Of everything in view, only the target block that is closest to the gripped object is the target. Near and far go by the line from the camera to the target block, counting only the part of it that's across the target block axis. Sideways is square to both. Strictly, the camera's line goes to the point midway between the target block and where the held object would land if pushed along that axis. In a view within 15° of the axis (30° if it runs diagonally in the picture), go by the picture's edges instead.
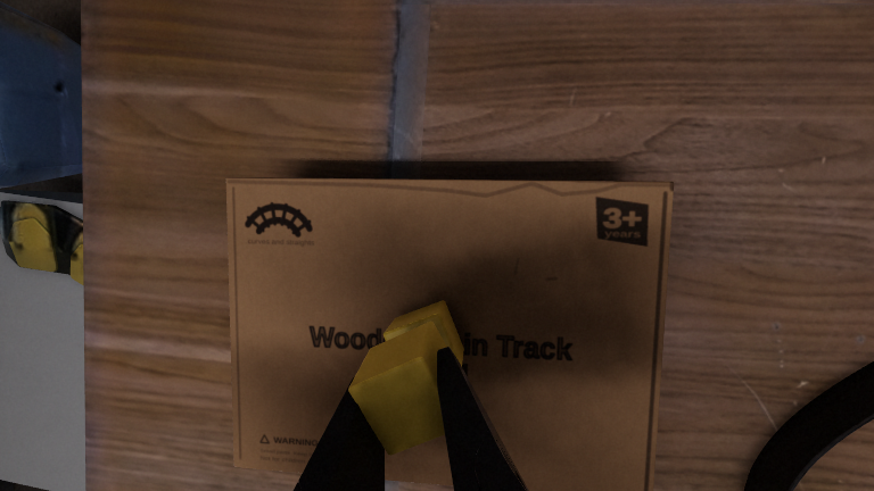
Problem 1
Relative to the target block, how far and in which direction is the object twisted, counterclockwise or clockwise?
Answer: It's twisted 5° counterclockwise.
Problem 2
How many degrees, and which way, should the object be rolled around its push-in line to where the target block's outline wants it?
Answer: 5° clockwise.
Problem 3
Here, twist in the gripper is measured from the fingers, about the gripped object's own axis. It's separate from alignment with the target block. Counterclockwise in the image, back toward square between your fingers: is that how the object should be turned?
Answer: No
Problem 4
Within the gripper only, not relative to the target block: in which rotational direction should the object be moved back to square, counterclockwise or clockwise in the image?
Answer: Clockwise
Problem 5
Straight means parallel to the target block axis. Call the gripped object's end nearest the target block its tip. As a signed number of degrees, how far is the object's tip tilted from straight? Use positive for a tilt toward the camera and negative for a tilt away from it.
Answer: +9°
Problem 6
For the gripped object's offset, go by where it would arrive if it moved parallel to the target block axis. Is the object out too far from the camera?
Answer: No
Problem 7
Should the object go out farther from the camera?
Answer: Yes
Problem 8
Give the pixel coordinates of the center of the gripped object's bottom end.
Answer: [417, 363]
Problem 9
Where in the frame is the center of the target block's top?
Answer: [421, 352]
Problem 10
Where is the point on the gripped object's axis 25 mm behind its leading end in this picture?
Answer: [404, 408]
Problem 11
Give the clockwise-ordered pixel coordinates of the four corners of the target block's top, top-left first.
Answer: [381, 333], [439, 312], [462, 370], [404, 390]
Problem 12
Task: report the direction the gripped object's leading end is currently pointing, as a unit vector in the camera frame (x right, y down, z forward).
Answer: [0.11, -0.24, 0.96]
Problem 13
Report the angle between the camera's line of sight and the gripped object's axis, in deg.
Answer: 31°
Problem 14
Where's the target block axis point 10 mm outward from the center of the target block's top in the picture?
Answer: [418, 361]
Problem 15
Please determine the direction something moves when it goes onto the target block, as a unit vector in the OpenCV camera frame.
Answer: [0.10, -0.08, 0.99]
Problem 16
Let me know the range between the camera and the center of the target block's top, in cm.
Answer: 17.2 cm
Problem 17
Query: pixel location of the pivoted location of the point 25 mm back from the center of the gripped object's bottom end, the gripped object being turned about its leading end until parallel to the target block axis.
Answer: [404, 396]
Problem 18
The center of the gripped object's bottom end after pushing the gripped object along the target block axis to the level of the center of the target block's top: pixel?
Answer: [426, 343]
